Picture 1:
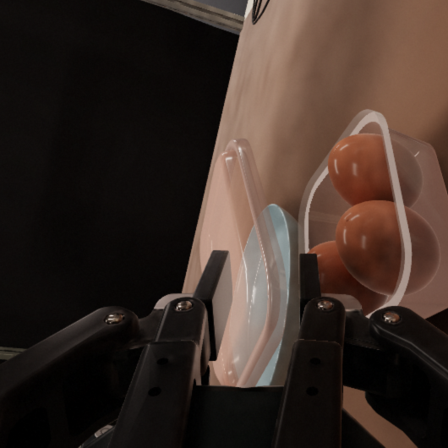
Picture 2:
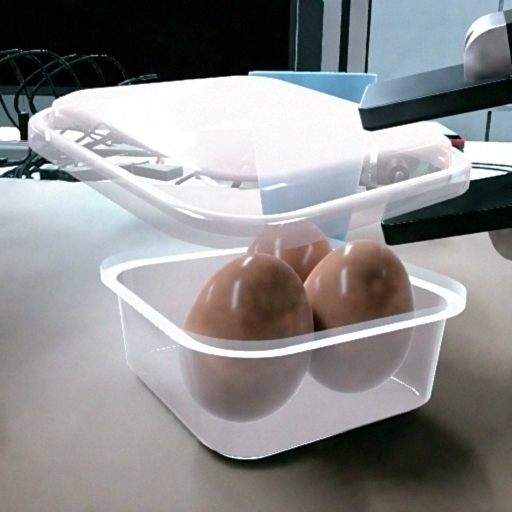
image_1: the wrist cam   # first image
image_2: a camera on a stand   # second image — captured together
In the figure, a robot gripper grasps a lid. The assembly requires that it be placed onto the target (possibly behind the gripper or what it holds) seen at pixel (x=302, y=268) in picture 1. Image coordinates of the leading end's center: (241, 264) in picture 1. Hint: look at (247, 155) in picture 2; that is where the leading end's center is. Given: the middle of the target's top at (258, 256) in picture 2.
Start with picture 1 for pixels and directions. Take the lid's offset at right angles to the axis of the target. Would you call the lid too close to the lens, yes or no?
No
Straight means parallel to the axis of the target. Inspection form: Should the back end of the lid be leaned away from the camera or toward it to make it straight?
The back end should be leaned 3° away from the camera.
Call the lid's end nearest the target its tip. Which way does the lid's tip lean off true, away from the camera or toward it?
Away
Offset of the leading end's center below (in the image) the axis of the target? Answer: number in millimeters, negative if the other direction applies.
3.1
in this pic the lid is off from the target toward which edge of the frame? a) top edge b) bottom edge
b
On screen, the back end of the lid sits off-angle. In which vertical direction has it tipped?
Down
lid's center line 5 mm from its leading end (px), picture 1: (231, 265)
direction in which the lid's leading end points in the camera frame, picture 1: [0.93, 0.02, 0.36]
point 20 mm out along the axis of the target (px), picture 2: (259, 190)
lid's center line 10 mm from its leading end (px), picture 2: (250, 121)
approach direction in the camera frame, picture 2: [-0.02, 0.97, 0.25]
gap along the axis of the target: 30.6 mm
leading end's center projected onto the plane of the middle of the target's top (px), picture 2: (246, 258)
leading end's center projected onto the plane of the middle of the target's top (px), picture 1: (299, 273)
